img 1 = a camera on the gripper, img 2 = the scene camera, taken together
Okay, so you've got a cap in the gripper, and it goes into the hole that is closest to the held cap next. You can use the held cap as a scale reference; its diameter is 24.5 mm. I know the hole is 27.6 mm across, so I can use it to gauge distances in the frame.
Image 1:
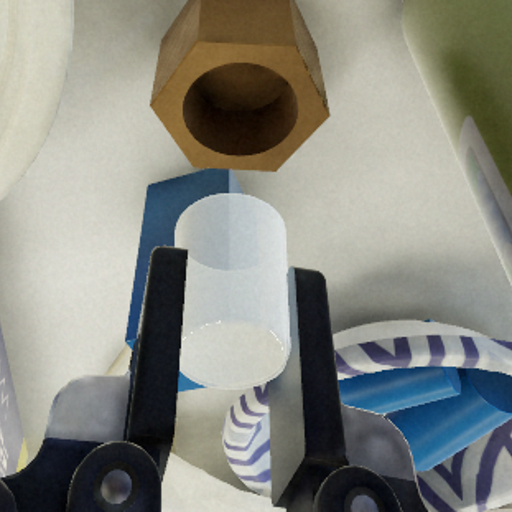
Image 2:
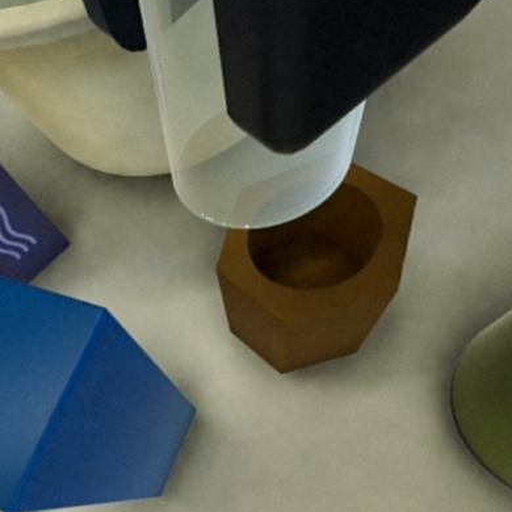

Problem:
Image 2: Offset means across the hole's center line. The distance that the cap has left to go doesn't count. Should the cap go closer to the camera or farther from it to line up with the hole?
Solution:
Farther
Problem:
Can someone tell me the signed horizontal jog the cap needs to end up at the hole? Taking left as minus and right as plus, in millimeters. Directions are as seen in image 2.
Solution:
+10.0 mm
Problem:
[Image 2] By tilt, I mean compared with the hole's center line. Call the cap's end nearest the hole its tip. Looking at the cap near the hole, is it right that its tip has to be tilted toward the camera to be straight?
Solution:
No
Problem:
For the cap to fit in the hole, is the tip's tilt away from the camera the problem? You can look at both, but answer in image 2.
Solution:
No
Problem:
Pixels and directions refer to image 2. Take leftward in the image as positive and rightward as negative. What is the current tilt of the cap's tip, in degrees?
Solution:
3°
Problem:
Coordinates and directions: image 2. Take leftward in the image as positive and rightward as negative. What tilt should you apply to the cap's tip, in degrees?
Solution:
-3°
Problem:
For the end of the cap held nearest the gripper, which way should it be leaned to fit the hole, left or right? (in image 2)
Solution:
left
